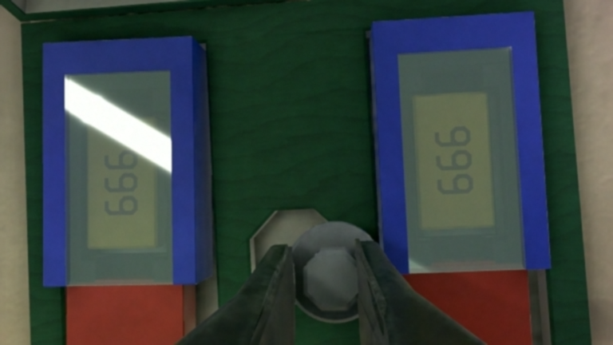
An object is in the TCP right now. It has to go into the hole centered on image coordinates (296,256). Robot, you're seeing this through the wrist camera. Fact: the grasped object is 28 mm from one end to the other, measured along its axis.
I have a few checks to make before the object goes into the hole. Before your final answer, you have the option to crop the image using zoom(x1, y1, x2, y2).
zoom(210, 75, 480, 345)
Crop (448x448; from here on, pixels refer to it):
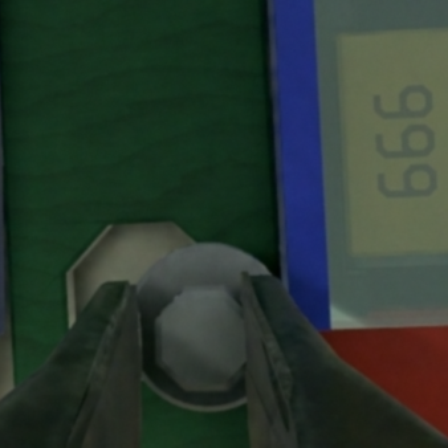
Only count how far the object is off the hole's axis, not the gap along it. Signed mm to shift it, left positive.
12 mm
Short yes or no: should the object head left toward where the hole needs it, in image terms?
Yes
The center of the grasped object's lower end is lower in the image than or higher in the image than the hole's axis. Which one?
Lower
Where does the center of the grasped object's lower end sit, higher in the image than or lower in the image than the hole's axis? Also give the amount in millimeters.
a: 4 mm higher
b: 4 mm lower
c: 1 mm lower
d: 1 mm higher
c
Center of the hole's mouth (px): [144, 301]
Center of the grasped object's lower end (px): [208, 319]
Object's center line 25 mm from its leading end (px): [205, 338]
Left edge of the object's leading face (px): [131, 318]
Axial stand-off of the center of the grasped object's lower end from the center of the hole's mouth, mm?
Hard to tell from nearly end-on: about 0 to 19 mm. A side view would settle it.
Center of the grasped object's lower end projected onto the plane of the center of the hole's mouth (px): [210, 310]
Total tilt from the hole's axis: 0 degrees
